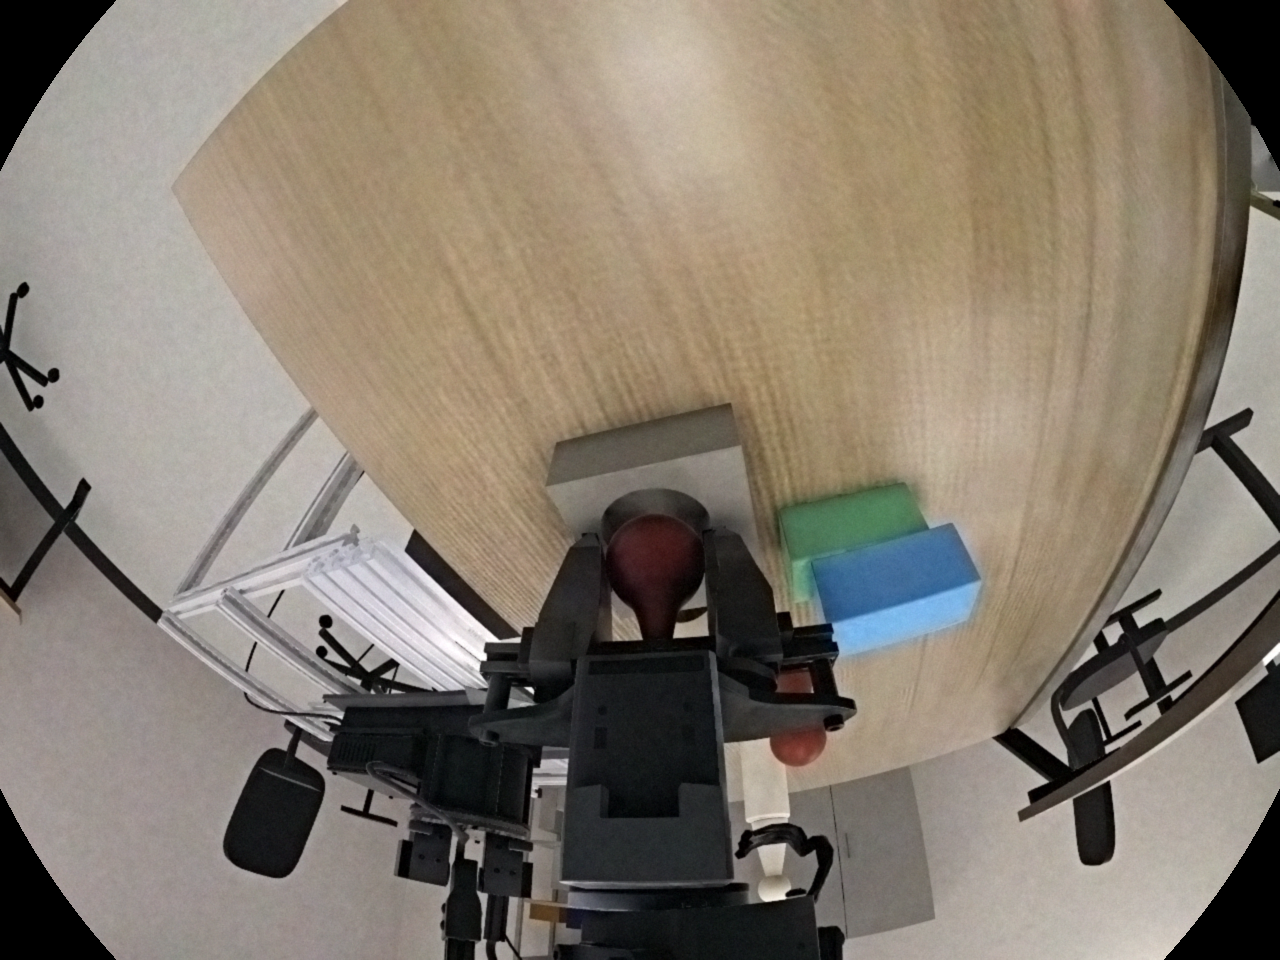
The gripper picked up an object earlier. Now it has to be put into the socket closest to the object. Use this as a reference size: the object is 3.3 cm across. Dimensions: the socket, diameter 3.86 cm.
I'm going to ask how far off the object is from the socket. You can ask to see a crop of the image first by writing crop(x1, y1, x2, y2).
crop(490, 390, 770, 670)
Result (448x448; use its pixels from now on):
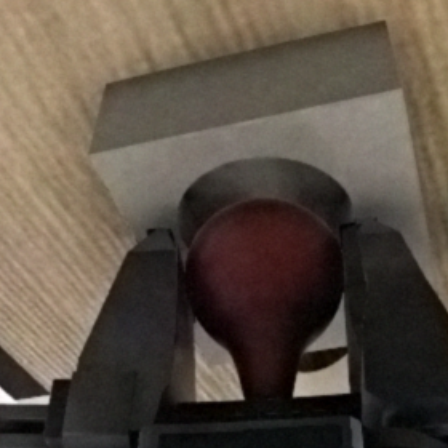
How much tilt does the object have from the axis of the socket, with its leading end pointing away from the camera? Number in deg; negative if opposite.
3
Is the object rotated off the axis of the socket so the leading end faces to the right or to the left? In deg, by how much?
Left, 1 deg
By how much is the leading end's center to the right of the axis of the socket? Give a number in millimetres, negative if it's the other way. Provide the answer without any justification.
-0.3
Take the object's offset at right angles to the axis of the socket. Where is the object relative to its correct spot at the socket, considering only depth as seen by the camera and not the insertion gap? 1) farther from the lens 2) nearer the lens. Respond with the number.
1
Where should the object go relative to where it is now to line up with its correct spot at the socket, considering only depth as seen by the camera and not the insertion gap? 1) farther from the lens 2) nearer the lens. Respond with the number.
2
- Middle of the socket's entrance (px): (265, 223)
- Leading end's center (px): (264, 245)
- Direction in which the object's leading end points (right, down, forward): [0.00, -0.61, 0.79]
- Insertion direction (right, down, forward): [0.02, -0.66, 0.75]
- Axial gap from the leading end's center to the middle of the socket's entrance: 4.9 mm
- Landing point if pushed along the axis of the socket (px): (264, 228)
